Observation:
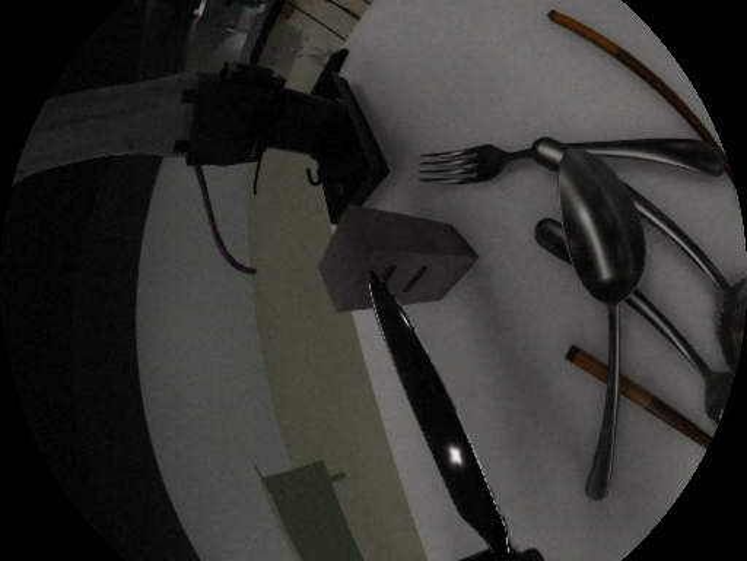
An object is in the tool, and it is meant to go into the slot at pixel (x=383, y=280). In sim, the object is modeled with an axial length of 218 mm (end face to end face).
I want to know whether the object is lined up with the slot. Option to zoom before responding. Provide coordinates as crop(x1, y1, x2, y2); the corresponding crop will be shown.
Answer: crop(250, 170, 480, 400)
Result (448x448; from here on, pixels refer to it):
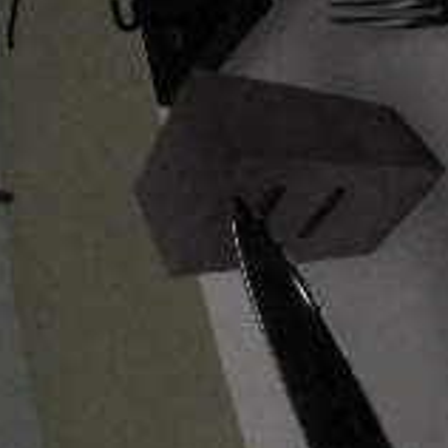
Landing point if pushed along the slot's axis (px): [223, 182]
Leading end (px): [233, 200]
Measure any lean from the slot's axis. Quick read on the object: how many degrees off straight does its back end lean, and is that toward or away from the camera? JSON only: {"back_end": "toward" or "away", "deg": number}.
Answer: {"back_end": "toward", "deg": 4}
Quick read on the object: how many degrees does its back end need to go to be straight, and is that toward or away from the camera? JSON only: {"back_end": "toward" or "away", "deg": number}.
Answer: {"back_end": "away", "deg": 4}
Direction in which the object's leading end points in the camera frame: [-0.35, -0.74, 0.57]
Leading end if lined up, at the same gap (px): [269, 231]
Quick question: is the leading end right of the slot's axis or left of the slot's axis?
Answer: Left
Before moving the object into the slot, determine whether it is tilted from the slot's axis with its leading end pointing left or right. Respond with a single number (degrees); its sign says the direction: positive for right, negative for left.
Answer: 3
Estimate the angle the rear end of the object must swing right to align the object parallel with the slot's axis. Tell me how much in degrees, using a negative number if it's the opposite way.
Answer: 3
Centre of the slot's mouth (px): [260, 215]
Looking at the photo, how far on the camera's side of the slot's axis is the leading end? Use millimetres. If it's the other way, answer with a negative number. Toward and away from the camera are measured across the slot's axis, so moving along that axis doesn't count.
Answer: 20
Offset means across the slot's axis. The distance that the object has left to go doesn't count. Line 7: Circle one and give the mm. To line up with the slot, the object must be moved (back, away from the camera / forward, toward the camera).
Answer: Back, away from the camera, 20 mm
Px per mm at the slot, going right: 4.0
